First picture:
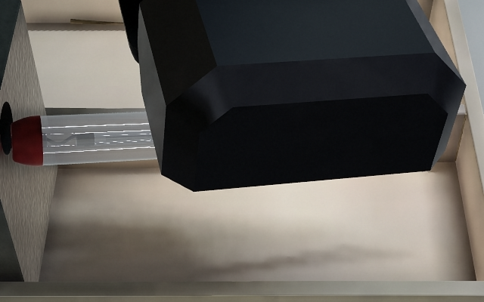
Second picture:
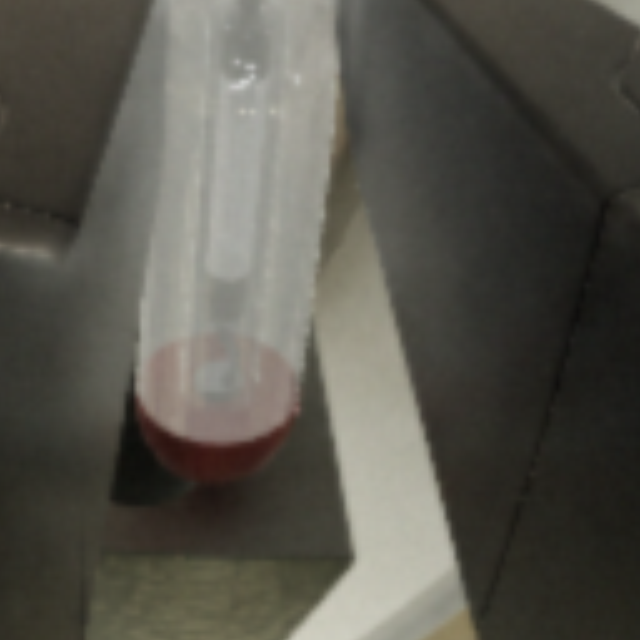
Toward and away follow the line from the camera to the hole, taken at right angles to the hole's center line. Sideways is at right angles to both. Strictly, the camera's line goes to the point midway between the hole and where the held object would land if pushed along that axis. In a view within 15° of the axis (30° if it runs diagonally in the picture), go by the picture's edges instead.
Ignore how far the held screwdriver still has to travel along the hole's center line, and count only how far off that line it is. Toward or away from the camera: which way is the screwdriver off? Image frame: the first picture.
Toward the camera
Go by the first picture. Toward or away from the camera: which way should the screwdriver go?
Away from the camera
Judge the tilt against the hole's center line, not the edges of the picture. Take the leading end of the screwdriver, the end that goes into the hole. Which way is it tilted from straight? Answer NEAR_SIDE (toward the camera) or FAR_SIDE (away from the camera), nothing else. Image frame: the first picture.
NEAR_SIDE
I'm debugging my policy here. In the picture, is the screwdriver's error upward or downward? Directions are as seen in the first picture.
Downward
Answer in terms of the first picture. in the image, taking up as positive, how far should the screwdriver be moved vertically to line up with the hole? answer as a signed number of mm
+4.2 mm
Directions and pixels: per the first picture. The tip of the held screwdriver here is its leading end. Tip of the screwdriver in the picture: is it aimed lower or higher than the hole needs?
lower
